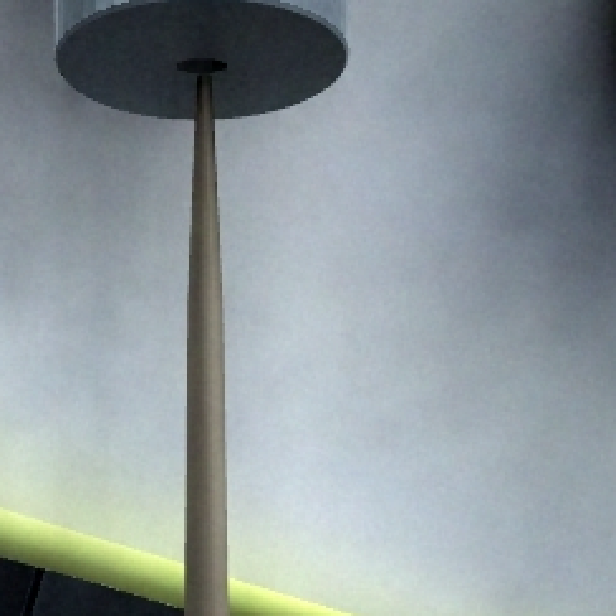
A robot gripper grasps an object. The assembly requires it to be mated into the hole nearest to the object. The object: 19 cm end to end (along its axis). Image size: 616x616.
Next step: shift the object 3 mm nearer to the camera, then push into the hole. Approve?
Not yet. Swing the object's tail end 5 degrees nearer to the camera, pivoting on its leading end. Then make that move, and slide it straight in.
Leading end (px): x=204, y=77
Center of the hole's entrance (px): x=201, y=66
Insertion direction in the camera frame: [0.01, -1.00, 0.00]
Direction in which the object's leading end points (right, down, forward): [-0.01, -1.00, -0.09]
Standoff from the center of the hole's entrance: 1 mm
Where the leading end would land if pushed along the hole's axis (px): x=204, y=74
